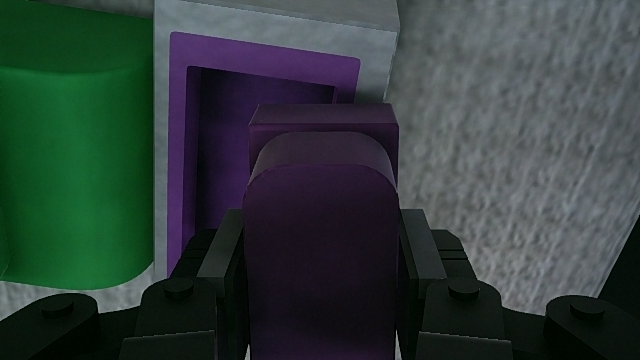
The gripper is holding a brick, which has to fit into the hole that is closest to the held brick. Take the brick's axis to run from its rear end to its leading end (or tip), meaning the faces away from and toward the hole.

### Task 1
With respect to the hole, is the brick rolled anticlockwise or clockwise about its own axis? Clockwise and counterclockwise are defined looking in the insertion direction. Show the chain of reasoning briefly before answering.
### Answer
Across its leading end, its midline runs from [262, 229] to [389, 229]
Matched to the hole, that would run from [262, 220] to [388, 238]
So it's rolled about 9° anticlockwise
Final answer: Anticlockwise
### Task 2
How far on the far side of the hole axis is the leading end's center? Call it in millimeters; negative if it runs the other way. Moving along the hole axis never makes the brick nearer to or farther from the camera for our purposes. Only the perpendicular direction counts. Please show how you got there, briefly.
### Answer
Leading end at [325, 229], hole at [251, 195]
Gap along the axis ≈ 8.4 mm
Pushed straight in, it lands at [326, 209]
Its miss has a component of 3.6 px further from the camera
Scale that way ≈ 3.21 px/mm
Offset = 3.6 / 3.21 = 1.1 mm
Final answer: 1.1
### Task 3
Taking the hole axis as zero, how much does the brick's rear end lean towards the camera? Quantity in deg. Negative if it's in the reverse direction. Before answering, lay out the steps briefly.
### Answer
Leading end at [325, 229]
30 mm back along its center line: [323, 290]
If it were straight, that would be at [320, 319]
The difference has a component of 25.9 px nearer to the camera
At about 3.59 px/mm, that's 25.9 / 3.59 = 7.2 mm
Its rear end leans asin(7.2 / 30) = 14° that way, so its leading end points further from the camera
Final answer: 14
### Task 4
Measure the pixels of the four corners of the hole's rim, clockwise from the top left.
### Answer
[186, 64], [339, 86], [303, 299], [180, 283]
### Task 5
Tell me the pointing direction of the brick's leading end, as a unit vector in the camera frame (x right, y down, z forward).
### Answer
[0.02, -0.34, 0.94]
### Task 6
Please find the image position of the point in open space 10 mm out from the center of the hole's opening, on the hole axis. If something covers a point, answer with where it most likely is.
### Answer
[246, 219]
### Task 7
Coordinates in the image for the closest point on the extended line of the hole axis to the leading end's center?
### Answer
[246, 215]
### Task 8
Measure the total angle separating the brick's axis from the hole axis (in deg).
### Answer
14 degrees
